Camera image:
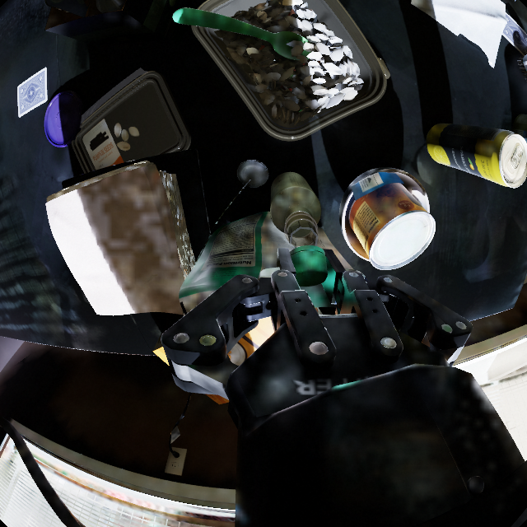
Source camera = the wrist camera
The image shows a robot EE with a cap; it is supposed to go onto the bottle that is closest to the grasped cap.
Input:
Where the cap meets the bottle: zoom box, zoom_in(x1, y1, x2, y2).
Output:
zoom_in(270, 210, 370, 310)
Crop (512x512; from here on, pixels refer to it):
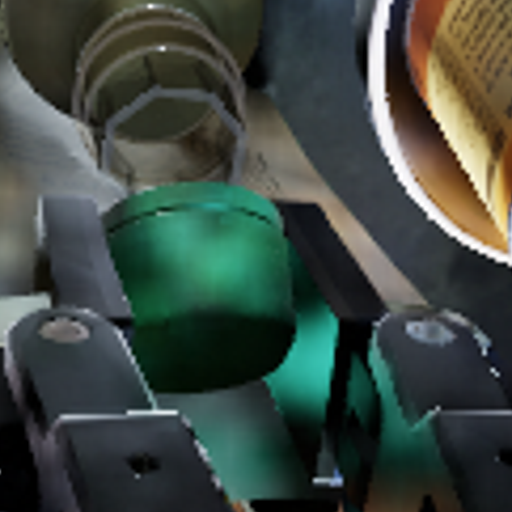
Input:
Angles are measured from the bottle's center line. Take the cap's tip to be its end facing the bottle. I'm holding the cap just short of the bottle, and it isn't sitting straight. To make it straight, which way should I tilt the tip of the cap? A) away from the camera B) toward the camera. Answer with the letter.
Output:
A
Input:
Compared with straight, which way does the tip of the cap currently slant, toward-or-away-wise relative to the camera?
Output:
Toward the camera
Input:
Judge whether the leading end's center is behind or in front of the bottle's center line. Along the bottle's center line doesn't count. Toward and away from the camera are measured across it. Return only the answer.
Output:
behind
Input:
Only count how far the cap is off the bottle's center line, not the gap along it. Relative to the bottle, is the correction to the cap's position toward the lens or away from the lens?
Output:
Toward the lens
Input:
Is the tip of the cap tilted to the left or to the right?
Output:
The tip is tilted to the right.
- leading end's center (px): [185, 233]
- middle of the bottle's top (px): [173, 155]
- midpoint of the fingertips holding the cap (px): [173, 263]
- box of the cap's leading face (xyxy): [89, 180, 281, 279]
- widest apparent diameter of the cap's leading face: 193 px
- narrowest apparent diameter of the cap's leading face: 97 px
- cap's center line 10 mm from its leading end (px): [192, 302]
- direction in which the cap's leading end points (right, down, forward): [0.00, -0.88, 0.48]
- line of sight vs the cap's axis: 60°
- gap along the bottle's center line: 1.16 cm
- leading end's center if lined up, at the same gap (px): [183, 193]
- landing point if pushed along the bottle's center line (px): [176, 194]
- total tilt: 32°
